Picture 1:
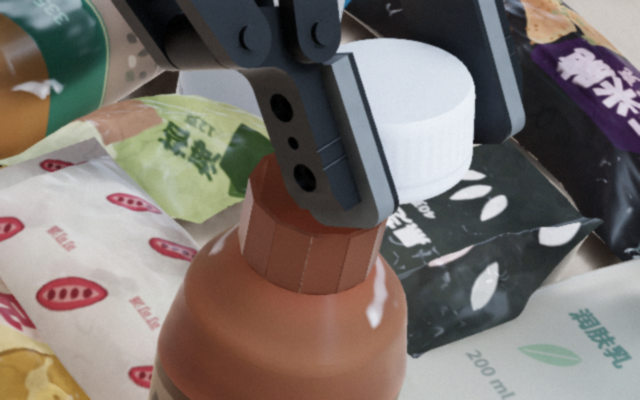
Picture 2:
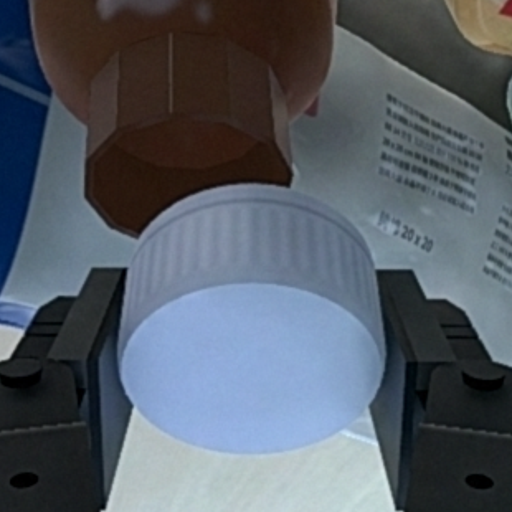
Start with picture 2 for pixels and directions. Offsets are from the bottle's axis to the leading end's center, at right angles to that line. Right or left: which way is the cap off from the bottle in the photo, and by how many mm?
Right, 9.4 mm
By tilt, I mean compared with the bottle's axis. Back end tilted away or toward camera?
toward
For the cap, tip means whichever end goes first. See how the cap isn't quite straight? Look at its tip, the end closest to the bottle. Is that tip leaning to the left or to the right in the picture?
Right
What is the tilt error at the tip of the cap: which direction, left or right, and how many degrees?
Right, 3°
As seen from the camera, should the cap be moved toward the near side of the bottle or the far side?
near
